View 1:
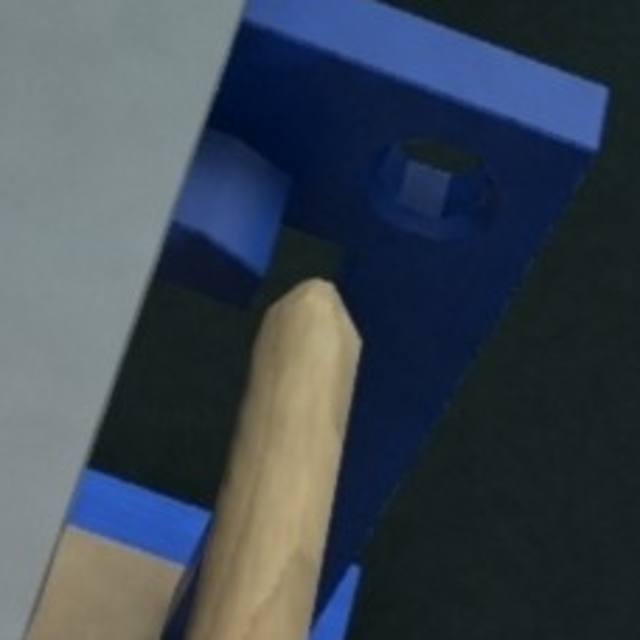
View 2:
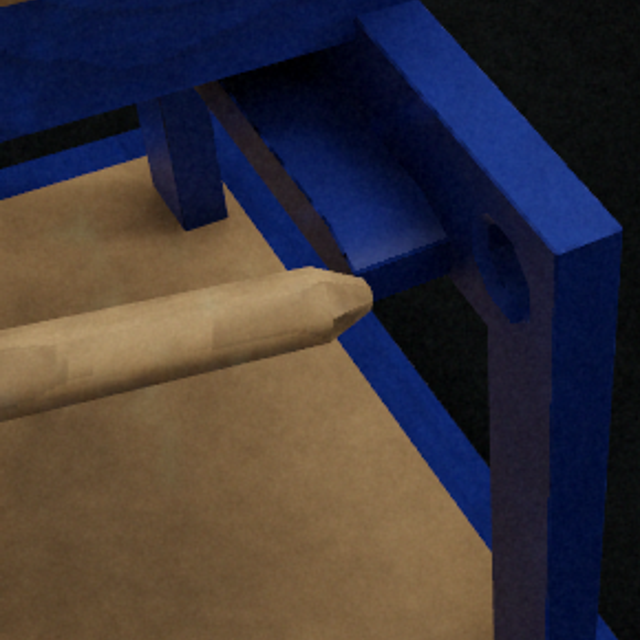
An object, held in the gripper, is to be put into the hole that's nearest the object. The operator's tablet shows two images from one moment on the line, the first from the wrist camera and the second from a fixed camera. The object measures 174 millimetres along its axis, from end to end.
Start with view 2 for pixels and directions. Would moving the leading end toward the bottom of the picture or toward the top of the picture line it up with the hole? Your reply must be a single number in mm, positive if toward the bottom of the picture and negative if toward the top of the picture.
2.5

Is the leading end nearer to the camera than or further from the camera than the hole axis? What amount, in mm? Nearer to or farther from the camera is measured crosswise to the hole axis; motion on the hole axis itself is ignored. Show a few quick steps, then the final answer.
View 2: leading end at [366, 294], hole at [501, 269]
View 1: leading end at [317, 293], hole at [433, 188]
Let g be the gap along the axis, d the offset away from view 2's camera, and s the offset downward in view 2
s ≈ -2.5 mm
In view 2 it looks 13.8 mm out along the axis: 0.94 g + 0.34 d = 13.8
In view 1 it looks -7.2 mm across the axis (right is positive): -0.78 d + 0.63 s = -7.2
Solving: g = 12.1 mm, d = 7.2 mm
So: Further, 7.2 mm

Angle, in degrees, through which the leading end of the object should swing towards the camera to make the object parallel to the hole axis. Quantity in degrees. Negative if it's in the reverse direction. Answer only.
10

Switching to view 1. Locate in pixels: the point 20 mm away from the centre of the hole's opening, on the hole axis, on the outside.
[387, 372]

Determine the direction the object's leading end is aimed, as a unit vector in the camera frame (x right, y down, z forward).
[0.13, -0.51, 0.85]

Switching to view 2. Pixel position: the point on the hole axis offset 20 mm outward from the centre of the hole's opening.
[321, 339]

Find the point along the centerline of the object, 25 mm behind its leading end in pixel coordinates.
[125, 348]

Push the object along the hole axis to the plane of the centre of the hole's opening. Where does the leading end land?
[470, 254]

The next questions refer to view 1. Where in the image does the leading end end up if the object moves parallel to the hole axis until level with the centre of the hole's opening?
[348, 187]

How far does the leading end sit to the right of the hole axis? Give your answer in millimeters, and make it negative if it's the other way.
-7.1

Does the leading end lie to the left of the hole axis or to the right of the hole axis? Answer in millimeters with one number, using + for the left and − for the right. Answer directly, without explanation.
7.1

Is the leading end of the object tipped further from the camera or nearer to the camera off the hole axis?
Further

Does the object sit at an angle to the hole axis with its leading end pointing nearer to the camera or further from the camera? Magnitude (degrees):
Further, 12°
